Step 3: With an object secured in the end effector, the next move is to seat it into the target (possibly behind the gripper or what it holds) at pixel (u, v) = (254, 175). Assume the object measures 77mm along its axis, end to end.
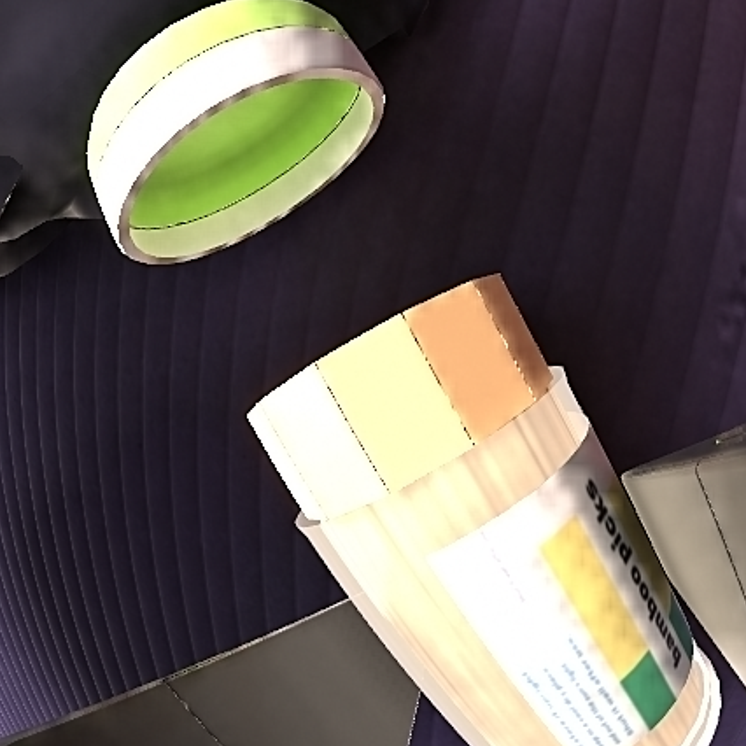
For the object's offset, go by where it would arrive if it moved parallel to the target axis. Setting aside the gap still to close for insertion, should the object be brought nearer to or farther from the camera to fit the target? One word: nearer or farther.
farther
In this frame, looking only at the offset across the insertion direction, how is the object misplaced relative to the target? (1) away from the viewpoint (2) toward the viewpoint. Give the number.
2
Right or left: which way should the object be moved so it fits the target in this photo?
left
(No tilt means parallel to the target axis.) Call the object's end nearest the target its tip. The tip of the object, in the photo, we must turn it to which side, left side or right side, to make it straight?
left
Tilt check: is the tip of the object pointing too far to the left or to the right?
right
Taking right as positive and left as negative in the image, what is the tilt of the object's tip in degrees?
3°
